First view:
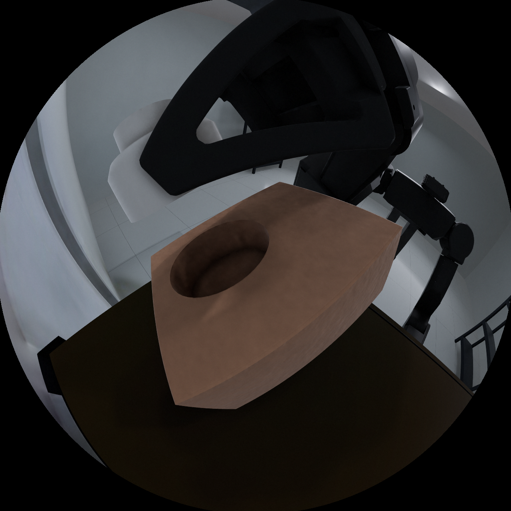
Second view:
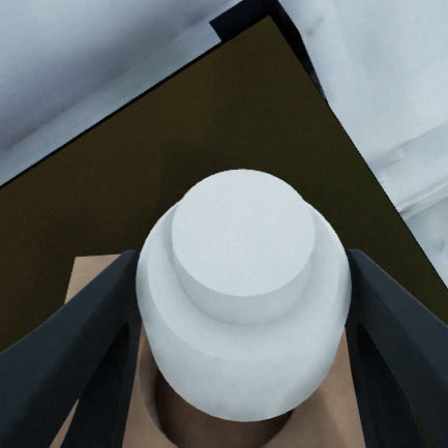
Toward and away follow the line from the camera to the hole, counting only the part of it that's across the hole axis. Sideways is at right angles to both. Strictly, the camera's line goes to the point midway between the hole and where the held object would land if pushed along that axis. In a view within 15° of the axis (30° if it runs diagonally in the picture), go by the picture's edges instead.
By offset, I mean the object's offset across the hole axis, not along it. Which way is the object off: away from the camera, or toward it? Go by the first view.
away
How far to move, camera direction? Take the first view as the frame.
8.1 mm toward the camera.
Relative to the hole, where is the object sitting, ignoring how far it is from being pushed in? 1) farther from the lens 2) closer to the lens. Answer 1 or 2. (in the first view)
1
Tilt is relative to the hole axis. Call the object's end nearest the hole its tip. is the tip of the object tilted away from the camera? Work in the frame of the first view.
no
